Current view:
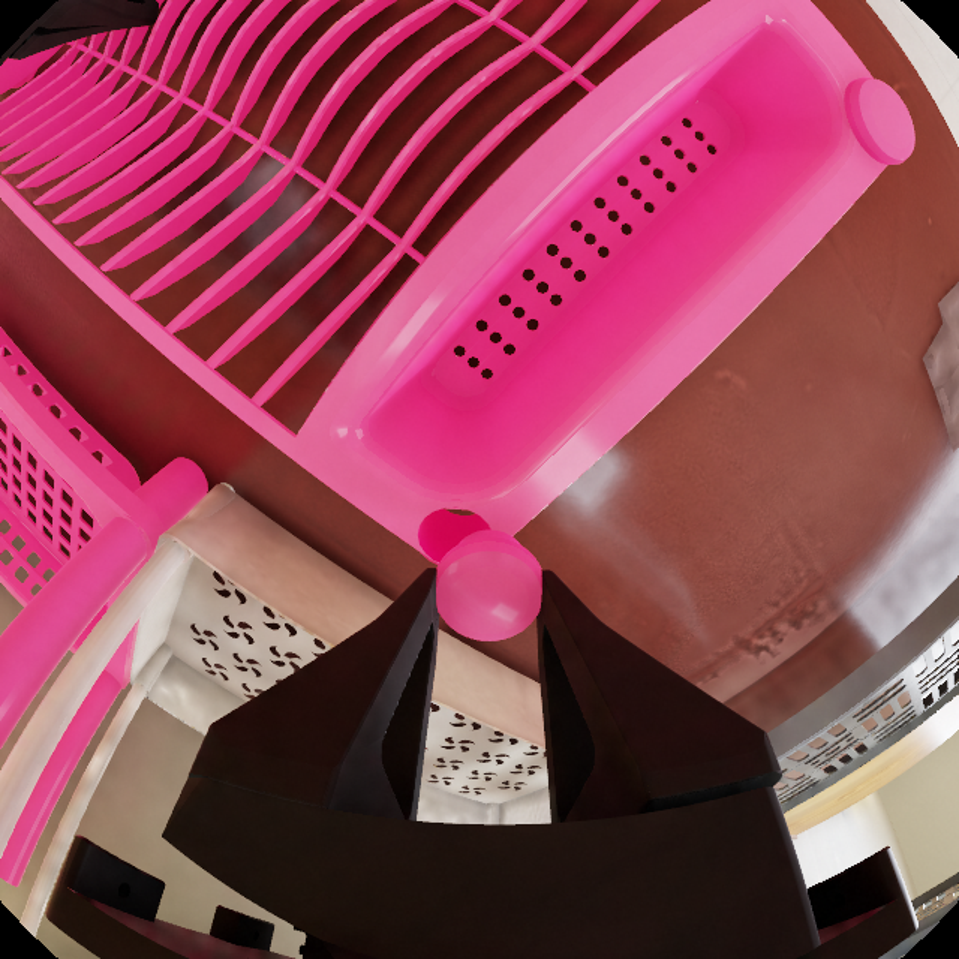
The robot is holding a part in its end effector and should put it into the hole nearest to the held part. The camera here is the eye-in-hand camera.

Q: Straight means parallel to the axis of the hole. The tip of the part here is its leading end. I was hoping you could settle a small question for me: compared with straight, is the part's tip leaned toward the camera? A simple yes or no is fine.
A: No

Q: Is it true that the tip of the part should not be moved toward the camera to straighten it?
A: No
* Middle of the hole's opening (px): (455, 538)
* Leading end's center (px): (489, 564)
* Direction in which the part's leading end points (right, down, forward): [0.03, -0.27, 0.96]
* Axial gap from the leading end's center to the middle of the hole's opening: 11.6 mm
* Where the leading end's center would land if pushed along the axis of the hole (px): (490, 540)
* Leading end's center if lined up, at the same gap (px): (451, 561)
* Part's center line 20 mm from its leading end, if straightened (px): (487, 612)
